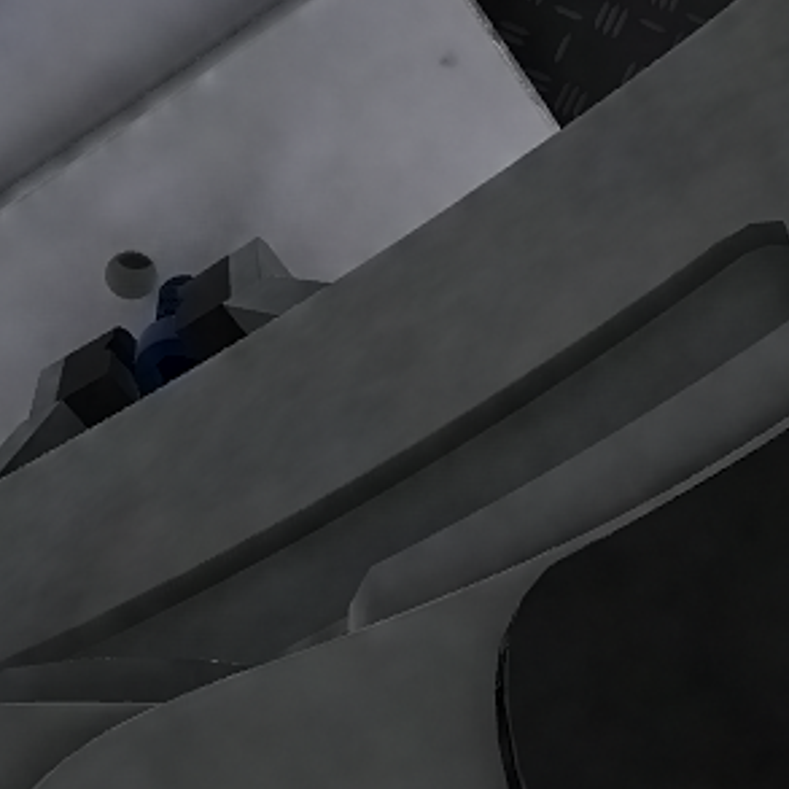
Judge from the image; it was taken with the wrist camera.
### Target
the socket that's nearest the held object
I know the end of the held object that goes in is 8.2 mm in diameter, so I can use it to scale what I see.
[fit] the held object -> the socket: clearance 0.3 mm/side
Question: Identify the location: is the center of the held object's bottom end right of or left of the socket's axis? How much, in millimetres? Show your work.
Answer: Leading end at (183, 296), socket at (131, 275)
Gap along the axis ≈ 10.8 mm
Pushed straight in, it lands at (184, 271)
Its miss has a component of 52.9 px right
Scale that way ≈ 5.75 px/mm
Offset = 52.9 / 5.75 = 9.2 mm
Answer: 9.2 mm right
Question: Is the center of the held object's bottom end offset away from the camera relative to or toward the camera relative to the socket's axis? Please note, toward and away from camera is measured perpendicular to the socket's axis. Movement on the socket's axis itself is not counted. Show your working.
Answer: Leading end at (183, 296), socket at (131, 275)
Gap along the axis ≈ 10.8 mm
Pushed straight in, it lands at (184, 271)
Its miss has a component of 10.3 px toward the camera
Scale that way ≈ 5.2 px/mm
Offset = 10.3 / 5.2 = 2.0 mm
Answer: Toward
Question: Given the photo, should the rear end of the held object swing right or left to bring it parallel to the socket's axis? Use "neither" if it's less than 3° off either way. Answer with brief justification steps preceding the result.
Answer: Leading end at (183, 296)
20 mm back along its center line: (178, 351)
If it were straight, that would be at (180, 349)
The difference has a component of 1.4 px left
At about 6.64 px/mm, that's 1.4 / 6.64 = 0.2 mm
Its rear end leans asin(0.2 / 20) = 1° that way, so its leading end points right
Answer: neither
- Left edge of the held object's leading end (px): (158, 293)
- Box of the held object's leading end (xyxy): [158, 274, 208, 317]
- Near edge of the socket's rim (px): (133, 252)
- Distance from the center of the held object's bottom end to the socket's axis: 9.4 mm
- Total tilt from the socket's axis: 1°
